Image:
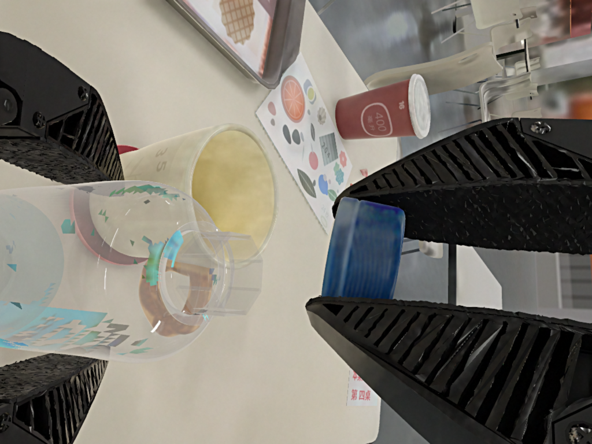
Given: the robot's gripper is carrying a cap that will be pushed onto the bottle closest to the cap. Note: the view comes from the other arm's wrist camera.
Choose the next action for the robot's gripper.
Swing the cap's tail end 10 degrees toward the top of the picture and 23 degrees nearer to the camera, pivoting on its leading end. Shift the cap 6.0 mm toward the bottom of the picture and 3.1 mm nearer to the camera. Then slide it straight on.
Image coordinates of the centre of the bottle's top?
[238, 274]
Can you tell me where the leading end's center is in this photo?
[332, 254]
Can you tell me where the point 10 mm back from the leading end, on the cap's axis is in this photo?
[369, 261]
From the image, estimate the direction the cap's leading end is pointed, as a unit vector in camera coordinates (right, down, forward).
[-0.97, -0.17, 0.17]
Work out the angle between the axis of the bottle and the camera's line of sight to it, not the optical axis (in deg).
51
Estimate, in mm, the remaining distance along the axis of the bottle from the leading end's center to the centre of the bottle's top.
29.2 mm
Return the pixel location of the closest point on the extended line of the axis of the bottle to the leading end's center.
[326, 277]
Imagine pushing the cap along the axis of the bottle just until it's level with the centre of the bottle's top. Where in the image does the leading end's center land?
[245, 253]
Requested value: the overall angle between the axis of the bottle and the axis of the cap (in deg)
25
